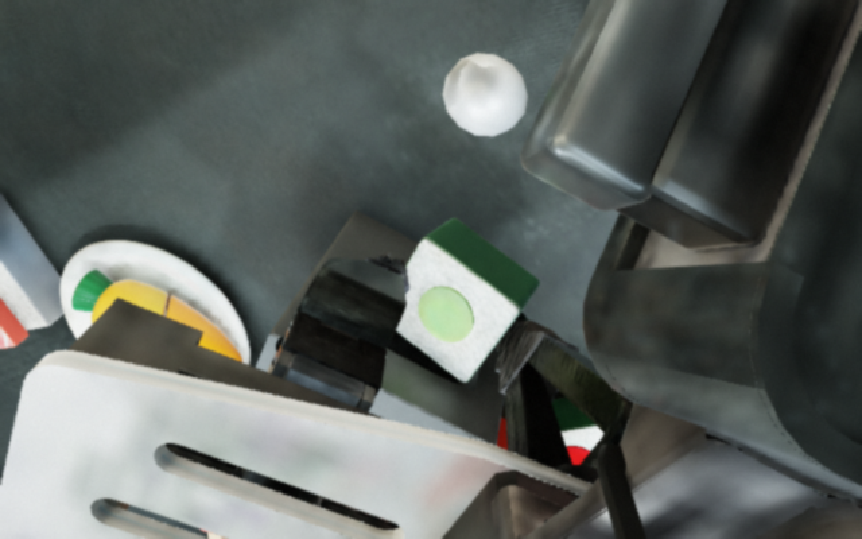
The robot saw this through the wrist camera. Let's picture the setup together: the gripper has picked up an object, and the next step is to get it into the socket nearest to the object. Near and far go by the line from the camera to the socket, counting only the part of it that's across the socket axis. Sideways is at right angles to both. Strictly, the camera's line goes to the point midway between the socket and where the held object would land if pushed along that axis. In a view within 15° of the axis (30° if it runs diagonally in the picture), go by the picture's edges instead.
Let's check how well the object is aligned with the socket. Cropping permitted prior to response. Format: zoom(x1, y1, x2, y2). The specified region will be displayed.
zoom(330, 220, 530, 420)
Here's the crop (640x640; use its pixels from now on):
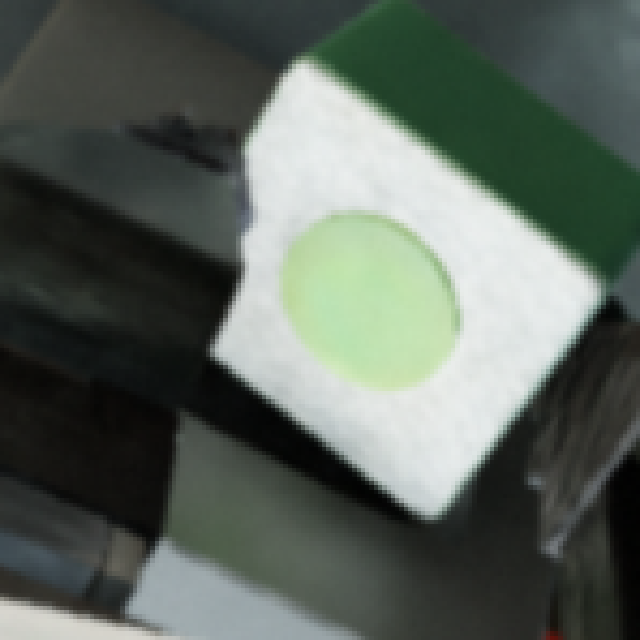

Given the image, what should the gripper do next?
Twist the object 16° counterclockwise, as seen from its rear end. Then push it straight in.

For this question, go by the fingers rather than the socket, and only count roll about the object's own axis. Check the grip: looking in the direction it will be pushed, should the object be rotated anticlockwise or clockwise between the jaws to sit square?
It should be rotated anticlockwise between the jaws.

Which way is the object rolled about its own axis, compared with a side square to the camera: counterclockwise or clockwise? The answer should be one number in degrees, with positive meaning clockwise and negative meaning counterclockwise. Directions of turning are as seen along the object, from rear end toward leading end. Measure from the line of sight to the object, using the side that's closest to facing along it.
6
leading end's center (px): [332, 371]
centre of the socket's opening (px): [317, 391]
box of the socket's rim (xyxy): [120, 240, 494, 555]
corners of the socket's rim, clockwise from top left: [187, 240], [494, 400], [460, 555], [120, 380]
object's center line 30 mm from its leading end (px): [461, 176]
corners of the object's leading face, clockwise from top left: [151, 310], [245, 230], [504, 429], [429, 528]
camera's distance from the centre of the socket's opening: 21.9 cm
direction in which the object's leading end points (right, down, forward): [-0.43, 0.72, 0.55]
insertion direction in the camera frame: [-0.42, 0.71, 0.56]
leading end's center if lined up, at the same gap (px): [331, 370]
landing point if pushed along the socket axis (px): [318, 392]
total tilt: 1°
